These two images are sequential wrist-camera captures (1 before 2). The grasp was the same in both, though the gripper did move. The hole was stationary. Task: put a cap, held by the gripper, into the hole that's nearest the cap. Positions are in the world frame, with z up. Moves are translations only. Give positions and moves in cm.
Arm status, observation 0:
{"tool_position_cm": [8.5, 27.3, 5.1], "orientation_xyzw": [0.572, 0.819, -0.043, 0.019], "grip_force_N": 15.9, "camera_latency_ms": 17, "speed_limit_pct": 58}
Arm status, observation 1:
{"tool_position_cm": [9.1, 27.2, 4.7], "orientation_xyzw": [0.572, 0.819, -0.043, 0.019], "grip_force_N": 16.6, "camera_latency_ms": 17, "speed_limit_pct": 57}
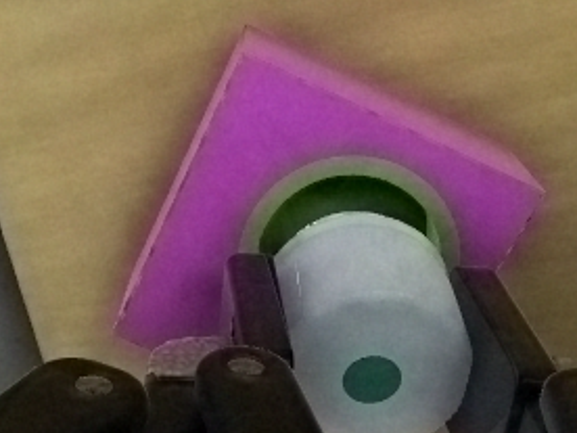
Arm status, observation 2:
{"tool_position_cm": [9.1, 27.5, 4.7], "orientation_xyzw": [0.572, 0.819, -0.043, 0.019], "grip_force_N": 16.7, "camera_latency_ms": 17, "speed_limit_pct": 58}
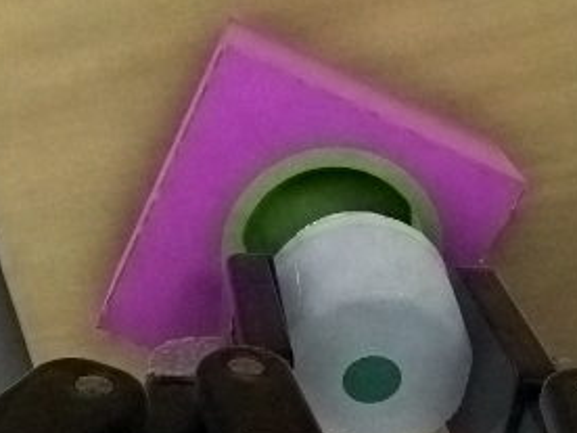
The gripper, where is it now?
[9.1, 27.5, 4.7]
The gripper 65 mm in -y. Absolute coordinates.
[9.1, 21.0, 4.7]
